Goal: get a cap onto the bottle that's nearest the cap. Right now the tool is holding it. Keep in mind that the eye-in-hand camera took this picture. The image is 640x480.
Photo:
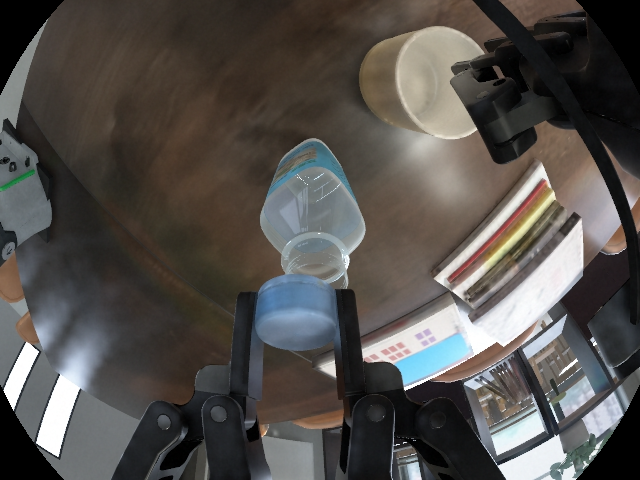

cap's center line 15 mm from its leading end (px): (296, 332)
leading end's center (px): (297, 299)
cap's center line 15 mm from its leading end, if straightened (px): (296, 331)
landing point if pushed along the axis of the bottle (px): (297, 285)
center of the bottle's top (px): (316, 286)
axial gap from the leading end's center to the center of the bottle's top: 8 mm

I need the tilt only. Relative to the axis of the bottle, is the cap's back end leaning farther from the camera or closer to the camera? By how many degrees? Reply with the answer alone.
farther, 5°
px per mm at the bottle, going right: 2.4
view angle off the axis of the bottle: 46°

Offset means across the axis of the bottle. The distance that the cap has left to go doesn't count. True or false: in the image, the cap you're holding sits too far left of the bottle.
True
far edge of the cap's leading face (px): (298, 320)
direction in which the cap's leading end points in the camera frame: [-0.04, -0.63, 0.77]
